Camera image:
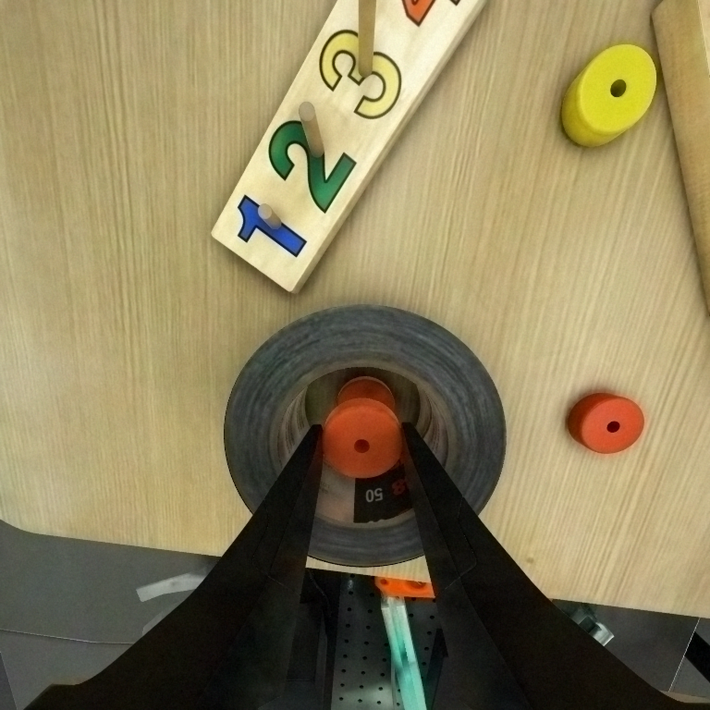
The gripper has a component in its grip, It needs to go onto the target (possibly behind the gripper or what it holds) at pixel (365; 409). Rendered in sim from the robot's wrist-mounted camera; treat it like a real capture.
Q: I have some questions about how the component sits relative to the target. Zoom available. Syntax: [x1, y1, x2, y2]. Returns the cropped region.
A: [280, 350, 440, 510]
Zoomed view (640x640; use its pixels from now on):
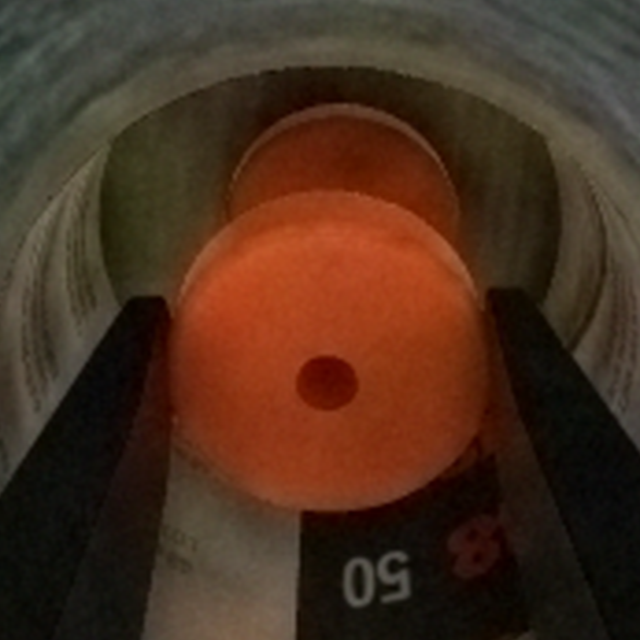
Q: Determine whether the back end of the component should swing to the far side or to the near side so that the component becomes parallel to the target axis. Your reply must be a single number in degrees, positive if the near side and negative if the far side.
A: +3
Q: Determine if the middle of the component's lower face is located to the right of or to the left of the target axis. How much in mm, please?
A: Left, 2 mm
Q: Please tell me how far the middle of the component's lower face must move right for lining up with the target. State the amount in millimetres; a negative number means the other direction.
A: +2
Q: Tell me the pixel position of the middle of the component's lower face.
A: [327, 326]
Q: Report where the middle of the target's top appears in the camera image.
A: [341, 234]
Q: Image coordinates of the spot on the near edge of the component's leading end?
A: [324, 185]
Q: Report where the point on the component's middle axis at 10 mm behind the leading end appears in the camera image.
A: [328, 377]
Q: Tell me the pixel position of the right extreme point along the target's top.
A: [462, 233]
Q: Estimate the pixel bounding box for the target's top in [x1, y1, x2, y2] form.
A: [223, 121, 460, 345]
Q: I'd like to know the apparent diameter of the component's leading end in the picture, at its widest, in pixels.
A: 301 px
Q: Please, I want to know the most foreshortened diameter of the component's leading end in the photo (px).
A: 268 px
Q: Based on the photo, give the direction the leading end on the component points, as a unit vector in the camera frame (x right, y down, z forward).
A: [0.03, -0.22, 0.98]
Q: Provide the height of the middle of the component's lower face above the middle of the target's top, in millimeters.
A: 28 mm
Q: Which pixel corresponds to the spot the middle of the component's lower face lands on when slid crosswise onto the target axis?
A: [344, 328]
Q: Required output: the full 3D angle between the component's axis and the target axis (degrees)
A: 3 deg
